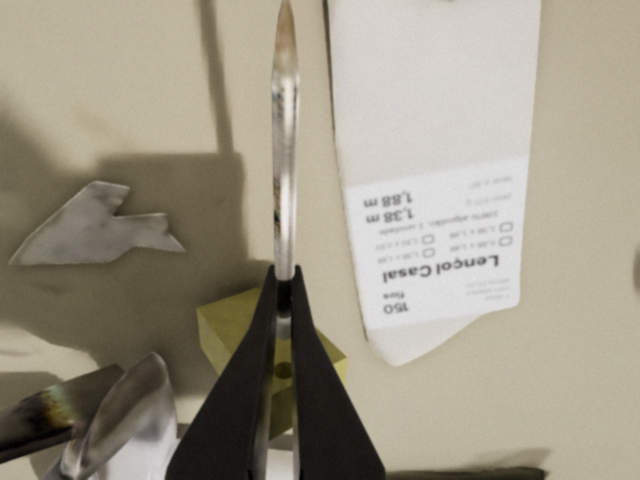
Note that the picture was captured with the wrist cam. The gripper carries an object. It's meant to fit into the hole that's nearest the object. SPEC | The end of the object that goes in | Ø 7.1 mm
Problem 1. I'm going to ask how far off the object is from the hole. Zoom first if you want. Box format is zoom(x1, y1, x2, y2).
zoom(240, 250, 390, 400)
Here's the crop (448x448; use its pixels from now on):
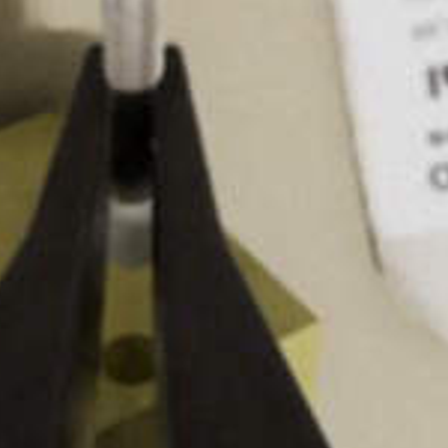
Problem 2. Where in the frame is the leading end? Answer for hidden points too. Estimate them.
(132, 248)
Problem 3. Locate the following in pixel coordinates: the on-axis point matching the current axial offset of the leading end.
(135, 245)
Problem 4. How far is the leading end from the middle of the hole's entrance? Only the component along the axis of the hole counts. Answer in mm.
21.9 mm
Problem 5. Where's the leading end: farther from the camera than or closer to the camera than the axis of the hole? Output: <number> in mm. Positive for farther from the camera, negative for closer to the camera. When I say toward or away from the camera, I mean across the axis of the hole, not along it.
-0.6
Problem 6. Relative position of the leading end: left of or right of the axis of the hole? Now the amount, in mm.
left, 0.4 mm
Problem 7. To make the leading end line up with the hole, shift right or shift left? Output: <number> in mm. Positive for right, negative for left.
0.4
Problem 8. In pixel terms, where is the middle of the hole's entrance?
(133, 359)
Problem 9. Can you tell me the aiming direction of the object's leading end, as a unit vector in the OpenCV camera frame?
[-0.06, 0.74, 0.67]
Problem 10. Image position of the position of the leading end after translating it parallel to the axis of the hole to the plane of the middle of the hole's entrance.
(130, 362)
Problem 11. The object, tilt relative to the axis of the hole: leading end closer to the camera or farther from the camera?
farther
